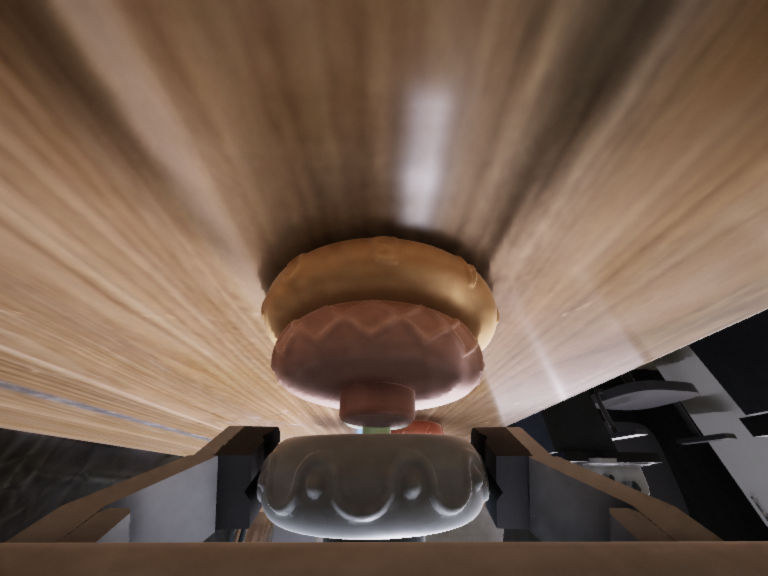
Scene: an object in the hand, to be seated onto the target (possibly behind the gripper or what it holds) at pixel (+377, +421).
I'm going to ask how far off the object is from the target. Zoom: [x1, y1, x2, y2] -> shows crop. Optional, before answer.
[200, 256, 520, 576]
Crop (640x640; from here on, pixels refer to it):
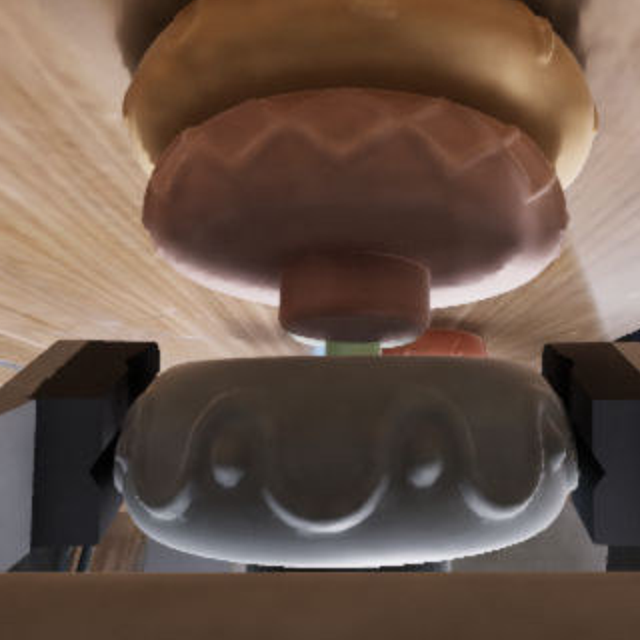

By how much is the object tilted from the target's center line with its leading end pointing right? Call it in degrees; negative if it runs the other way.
-1

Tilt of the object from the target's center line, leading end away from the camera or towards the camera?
towards

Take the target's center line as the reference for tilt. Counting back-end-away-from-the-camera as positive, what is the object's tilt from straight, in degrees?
5 degrees

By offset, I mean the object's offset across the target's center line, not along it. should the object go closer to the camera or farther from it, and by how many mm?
farther from the camera, 4.7 mm

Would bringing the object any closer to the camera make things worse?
Yes

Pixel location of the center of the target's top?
(354, 330)

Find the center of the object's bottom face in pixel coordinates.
(350, 363)

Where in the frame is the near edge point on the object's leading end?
(350, 352)

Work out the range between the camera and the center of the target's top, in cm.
9.4 cm

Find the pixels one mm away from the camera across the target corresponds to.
1.2

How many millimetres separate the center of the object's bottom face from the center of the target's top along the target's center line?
5.4 mm

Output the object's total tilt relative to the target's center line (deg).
6
